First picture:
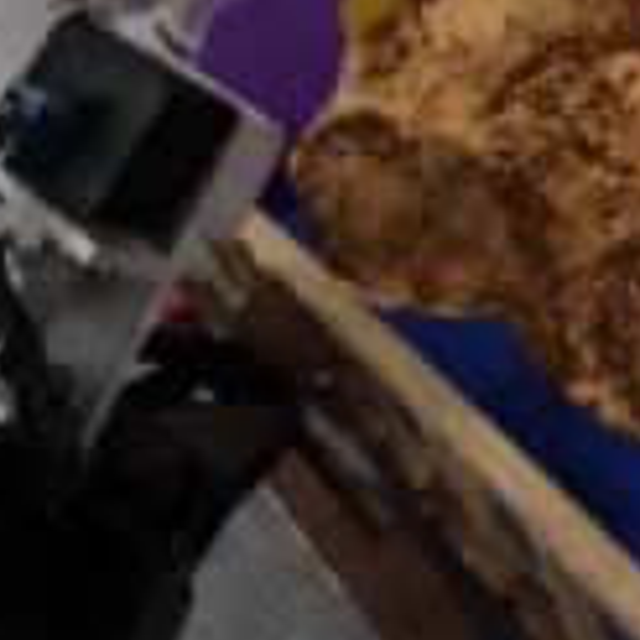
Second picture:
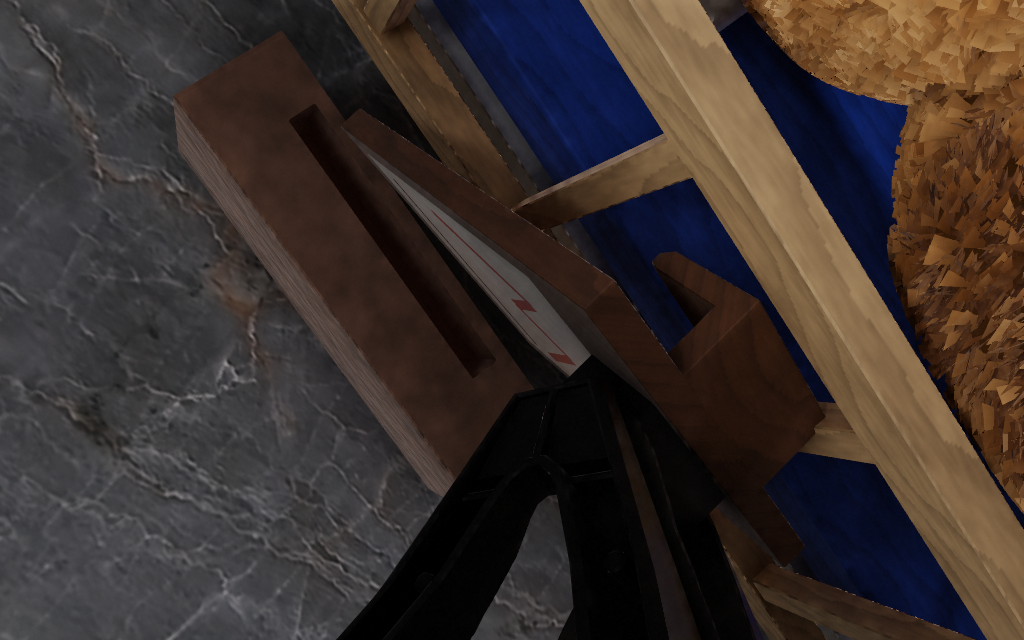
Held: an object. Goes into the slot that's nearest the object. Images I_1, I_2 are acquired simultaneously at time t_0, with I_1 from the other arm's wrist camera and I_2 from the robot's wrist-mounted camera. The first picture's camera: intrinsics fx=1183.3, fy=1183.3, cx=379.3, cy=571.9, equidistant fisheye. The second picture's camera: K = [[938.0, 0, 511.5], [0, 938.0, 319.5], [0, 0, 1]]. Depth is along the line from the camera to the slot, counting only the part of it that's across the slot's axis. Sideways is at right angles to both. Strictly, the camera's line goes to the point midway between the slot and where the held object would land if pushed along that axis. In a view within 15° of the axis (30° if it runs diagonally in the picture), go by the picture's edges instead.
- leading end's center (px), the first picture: [323, 432]
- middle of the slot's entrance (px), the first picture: [334, 479]
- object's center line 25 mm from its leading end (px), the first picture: [308, 410]
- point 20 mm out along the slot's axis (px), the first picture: [312, 443]
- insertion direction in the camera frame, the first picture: [0.34, 0.57, 0.75]
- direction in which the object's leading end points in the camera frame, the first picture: [0.15, 0.16, 0.98]
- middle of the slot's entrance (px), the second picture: [395, 244]
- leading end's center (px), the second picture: [454, 239]
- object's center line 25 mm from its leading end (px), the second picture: [512, 286]
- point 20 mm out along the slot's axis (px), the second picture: [414, 233]
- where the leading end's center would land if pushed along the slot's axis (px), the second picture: [425, 252]
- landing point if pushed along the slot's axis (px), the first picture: [351, 480]
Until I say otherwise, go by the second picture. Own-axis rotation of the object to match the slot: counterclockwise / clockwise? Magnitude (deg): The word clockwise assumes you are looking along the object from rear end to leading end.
clockwise, 11 degrees
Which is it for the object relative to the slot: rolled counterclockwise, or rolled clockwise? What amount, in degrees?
counterclockwise, 11 degrees
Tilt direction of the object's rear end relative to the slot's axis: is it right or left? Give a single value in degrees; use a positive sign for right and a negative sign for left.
12
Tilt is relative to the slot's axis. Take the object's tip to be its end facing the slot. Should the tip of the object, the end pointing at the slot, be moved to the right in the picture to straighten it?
Yes
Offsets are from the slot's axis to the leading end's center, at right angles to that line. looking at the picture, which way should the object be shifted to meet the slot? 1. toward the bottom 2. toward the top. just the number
2
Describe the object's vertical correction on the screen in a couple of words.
Move it up
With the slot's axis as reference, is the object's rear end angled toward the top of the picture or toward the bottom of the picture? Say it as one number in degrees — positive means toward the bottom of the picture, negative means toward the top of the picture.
26
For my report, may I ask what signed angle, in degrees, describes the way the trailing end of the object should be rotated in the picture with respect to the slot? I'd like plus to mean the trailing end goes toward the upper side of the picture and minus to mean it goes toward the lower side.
+26°
